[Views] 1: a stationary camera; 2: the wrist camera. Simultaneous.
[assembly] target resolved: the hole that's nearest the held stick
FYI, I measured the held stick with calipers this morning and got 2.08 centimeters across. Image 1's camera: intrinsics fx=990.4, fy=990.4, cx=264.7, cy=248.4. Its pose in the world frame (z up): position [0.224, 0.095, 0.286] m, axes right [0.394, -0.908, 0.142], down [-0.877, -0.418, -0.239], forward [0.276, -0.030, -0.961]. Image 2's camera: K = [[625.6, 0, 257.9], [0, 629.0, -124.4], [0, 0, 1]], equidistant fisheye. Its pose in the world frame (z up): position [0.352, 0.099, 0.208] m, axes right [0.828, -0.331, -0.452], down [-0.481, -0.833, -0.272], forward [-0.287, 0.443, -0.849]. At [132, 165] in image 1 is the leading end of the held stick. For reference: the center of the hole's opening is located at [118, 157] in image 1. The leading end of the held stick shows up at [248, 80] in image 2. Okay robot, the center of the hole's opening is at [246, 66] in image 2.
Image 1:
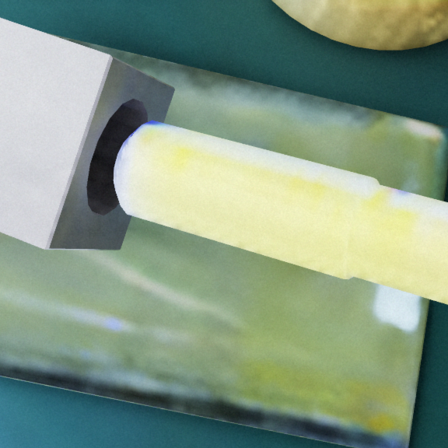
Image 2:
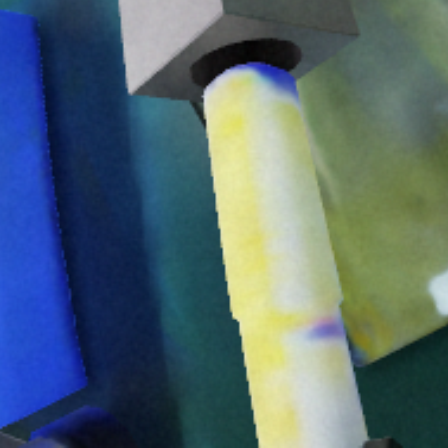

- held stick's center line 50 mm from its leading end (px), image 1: [345, 224]
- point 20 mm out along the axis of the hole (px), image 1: [201, 188]
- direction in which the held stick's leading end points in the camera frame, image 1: [-0.90, -0.27, 0.34]
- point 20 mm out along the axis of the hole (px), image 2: [263, 147]
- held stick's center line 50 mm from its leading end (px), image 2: [285, 294]
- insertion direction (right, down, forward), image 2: [-0.20, -0.73, 0.65]
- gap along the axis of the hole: 3 mm
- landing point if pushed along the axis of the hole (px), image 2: [245, 67]
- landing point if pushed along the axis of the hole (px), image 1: [118, 160]
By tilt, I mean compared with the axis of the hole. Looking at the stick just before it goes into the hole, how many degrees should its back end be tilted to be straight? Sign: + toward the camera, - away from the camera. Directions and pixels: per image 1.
-7°
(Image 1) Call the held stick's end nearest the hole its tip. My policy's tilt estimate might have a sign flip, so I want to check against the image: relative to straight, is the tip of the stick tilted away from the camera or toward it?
The tip is tilted away from the camera.
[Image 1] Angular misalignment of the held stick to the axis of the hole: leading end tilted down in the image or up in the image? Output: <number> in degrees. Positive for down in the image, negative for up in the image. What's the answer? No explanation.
4
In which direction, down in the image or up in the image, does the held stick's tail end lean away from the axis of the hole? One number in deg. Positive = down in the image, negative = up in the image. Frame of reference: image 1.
-4
